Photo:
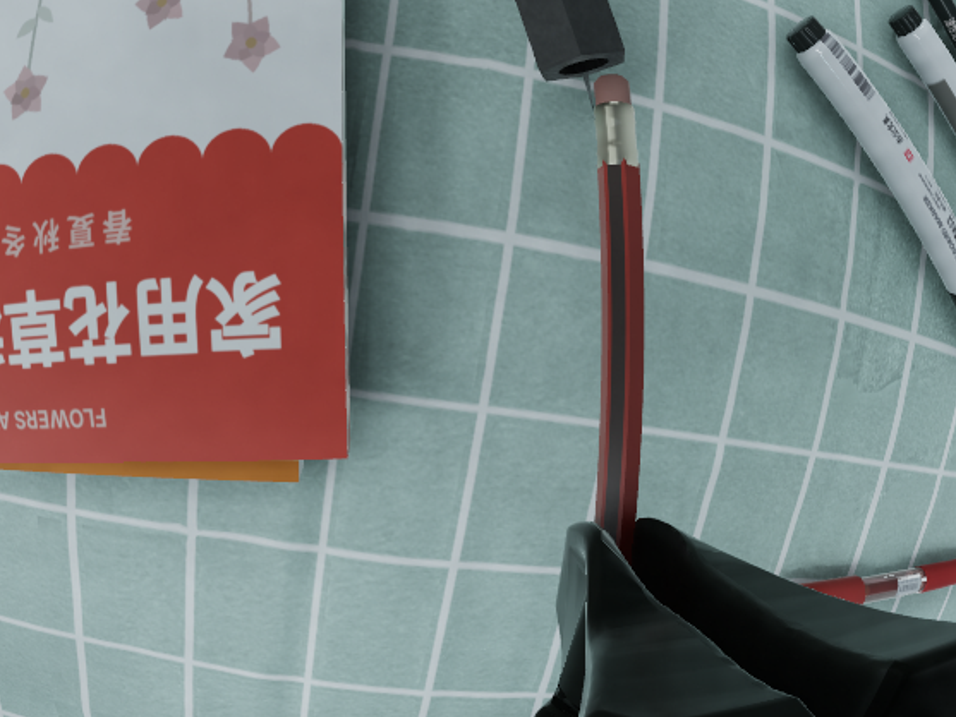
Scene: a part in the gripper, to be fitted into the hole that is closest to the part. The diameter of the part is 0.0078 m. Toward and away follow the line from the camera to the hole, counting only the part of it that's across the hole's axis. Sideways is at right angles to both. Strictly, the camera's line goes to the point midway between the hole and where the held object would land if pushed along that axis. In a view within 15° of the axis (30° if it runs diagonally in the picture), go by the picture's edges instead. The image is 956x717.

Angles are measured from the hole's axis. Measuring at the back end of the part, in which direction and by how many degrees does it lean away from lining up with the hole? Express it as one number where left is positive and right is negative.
+11°
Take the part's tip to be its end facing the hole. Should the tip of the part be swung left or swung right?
It should be swung left.
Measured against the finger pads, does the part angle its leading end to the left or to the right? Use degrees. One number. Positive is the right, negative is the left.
0
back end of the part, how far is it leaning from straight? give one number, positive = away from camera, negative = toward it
-12°
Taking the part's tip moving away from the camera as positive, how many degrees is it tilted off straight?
12°
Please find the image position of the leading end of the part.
(611, 79)
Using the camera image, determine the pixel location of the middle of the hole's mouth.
(583, 66)
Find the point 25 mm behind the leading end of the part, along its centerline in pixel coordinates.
(620, 206)
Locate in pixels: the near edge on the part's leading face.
(609, 72)
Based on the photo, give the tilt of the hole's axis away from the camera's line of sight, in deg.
77
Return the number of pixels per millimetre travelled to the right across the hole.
5.2
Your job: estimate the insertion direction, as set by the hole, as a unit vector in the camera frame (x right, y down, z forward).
[-0.27, -0.94, -0.22]
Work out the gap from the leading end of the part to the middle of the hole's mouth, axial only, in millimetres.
3.6
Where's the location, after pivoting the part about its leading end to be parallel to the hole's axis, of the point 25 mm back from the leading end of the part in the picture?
(646, 206)
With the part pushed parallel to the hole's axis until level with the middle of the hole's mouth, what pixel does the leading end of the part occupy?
(605, 61)
